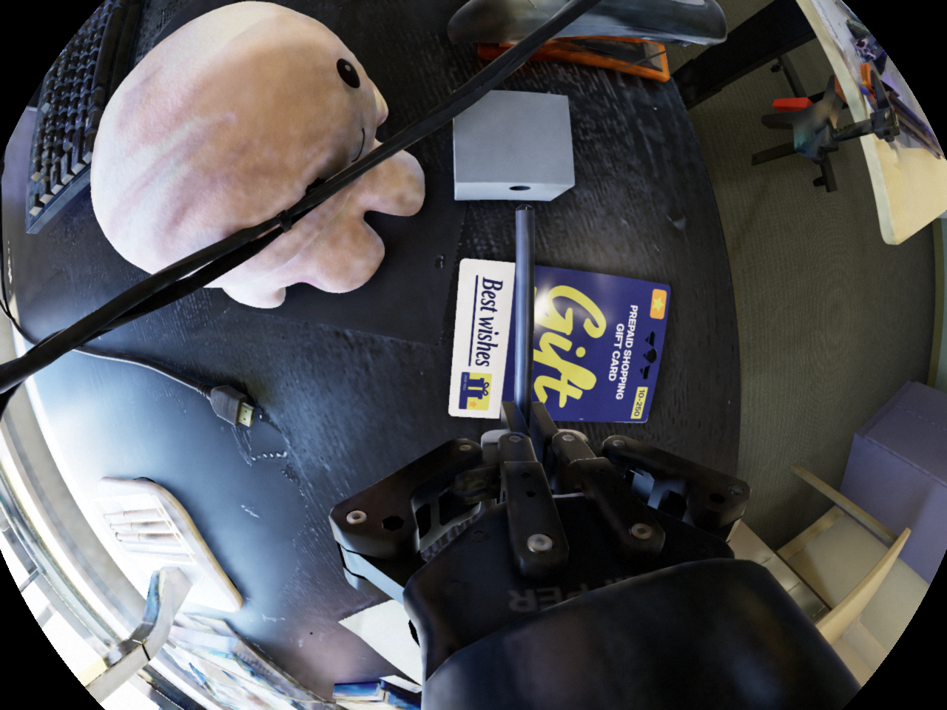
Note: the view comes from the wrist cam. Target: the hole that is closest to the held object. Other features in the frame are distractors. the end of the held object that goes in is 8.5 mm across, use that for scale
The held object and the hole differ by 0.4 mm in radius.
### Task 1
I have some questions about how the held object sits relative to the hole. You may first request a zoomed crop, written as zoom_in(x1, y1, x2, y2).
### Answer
zoom_in(480, 150, 580, 250)
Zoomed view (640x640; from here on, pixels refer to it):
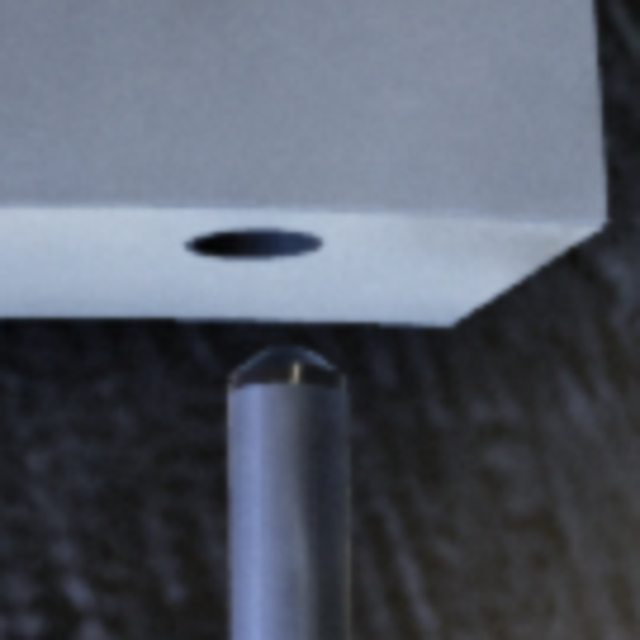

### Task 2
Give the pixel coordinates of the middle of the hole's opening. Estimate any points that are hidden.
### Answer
(253, 244)

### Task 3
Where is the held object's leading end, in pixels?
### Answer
(287, 347)

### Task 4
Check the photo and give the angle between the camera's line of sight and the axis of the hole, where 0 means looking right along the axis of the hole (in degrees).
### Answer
77

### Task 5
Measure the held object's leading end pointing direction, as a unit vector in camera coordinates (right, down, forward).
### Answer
[0.00, -0.99, -0.16]

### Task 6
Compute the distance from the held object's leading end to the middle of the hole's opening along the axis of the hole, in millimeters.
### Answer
9.6

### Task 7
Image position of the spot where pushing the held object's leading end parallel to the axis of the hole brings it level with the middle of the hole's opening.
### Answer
(281, 219)

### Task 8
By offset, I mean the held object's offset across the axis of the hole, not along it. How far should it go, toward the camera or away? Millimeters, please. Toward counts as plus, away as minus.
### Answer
-8.0 mm

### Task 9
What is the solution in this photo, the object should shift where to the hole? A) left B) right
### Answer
A

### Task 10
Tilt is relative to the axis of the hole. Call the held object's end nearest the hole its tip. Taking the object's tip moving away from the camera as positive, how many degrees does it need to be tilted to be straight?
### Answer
-5°

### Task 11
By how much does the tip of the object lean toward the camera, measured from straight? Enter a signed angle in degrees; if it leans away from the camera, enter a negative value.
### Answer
-5°

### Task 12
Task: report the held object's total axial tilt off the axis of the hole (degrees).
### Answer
5
